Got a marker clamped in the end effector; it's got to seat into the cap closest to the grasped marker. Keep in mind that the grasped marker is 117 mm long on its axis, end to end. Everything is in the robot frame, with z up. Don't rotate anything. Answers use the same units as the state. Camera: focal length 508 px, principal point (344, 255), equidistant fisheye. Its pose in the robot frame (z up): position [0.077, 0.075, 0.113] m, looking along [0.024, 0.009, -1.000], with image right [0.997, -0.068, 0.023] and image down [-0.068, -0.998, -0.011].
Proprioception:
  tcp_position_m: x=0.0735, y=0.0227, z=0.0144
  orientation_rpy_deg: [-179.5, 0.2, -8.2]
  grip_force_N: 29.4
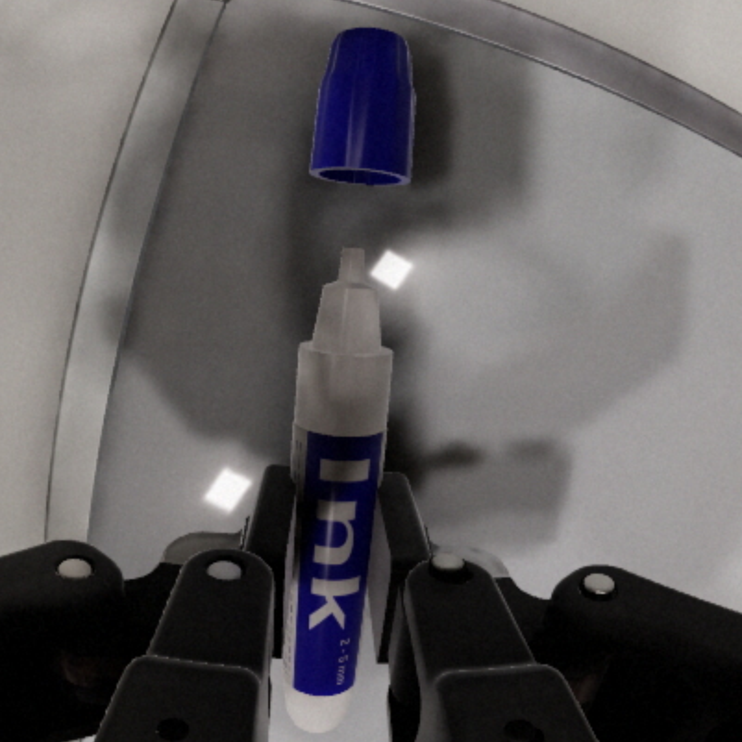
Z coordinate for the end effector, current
0.0144 m
